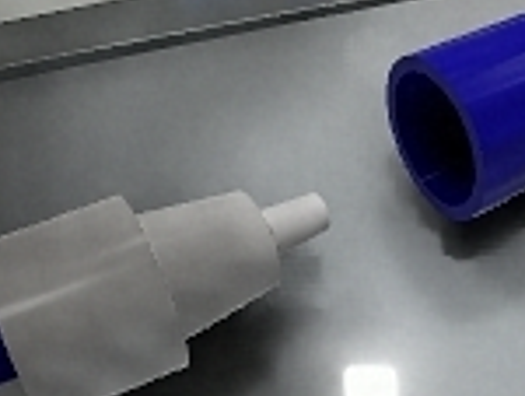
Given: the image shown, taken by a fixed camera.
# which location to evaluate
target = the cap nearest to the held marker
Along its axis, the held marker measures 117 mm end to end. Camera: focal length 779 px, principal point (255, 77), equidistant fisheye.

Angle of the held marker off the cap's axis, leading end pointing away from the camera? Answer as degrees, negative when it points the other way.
+4.0
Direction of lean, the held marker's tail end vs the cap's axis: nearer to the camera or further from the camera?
nearer
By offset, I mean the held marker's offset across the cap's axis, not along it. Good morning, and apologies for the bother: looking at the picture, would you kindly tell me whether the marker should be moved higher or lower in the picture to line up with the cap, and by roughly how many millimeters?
Higher, by 2 mm
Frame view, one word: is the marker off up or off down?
down
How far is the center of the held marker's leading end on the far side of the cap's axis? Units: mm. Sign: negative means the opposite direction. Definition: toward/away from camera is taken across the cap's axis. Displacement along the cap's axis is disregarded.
+2
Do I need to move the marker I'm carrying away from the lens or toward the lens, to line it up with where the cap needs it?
I need to move it toward the lens.
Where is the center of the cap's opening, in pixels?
(432, 139)
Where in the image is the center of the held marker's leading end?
(320, 211)
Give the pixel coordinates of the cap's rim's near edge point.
(464, 124)
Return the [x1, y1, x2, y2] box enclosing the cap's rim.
[394, 71, 474, 205]
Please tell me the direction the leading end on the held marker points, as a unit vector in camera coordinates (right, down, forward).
[0.89, -0.30, 0.34]
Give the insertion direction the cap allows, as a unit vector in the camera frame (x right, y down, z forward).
[0.91, -0.31, 0.27]
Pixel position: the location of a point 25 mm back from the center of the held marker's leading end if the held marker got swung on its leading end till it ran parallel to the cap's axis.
(84, 303)
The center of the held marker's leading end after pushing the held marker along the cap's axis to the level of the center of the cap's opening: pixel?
(433, 163)
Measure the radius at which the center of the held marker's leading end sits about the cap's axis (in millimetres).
3 mm
